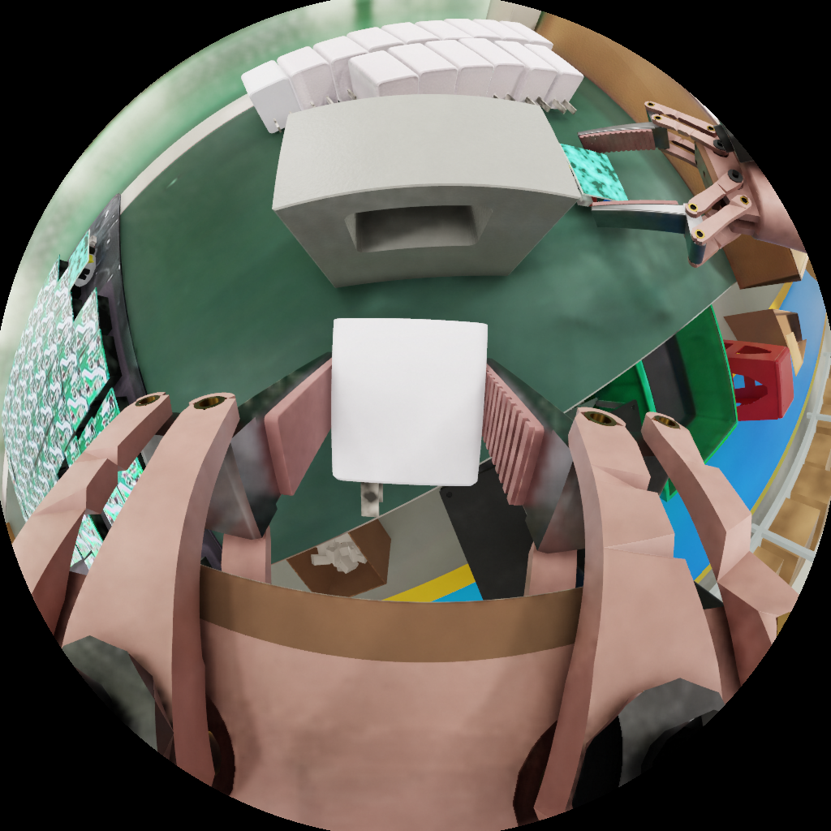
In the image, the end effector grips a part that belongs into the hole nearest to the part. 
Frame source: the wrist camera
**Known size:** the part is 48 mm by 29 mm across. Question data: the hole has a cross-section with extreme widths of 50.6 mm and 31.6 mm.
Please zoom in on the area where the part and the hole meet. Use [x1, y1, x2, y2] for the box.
[220, 120, 650, 550]
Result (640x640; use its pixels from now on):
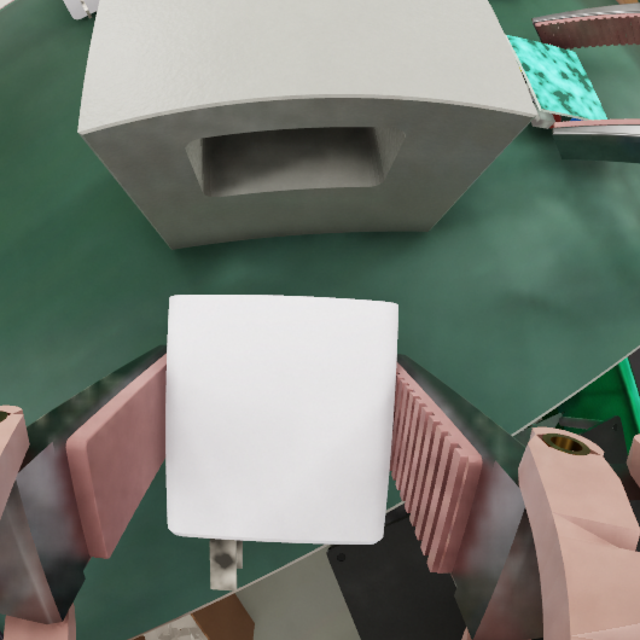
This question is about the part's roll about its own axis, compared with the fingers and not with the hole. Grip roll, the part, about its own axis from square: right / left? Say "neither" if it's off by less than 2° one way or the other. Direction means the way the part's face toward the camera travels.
neither
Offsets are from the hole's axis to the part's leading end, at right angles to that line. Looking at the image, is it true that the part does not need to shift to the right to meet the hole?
No
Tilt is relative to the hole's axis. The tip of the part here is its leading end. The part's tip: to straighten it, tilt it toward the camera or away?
Away, by 2°.
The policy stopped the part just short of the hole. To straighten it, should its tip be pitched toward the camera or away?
Its tip should be pitched away from the camera.
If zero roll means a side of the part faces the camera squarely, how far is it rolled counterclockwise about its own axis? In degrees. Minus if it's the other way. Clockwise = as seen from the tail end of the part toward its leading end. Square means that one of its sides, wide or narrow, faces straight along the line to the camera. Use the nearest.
2
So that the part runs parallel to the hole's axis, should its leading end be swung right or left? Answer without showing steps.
left
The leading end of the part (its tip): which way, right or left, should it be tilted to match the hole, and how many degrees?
Left, 8°
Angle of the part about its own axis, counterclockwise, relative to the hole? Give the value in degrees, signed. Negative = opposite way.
1
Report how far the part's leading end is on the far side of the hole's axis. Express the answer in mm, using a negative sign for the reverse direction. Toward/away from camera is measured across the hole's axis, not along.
-0.7
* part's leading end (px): (284, 306)
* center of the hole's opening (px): (295, 162)
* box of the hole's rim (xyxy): [181, 128, 409, 199]
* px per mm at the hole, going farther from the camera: 1.9
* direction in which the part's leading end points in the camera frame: [0.04, -0.99, -0.15]
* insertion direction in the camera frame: [-0.09, -0.99, -0.10]
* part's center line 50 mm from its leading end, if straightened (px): (304, 520)
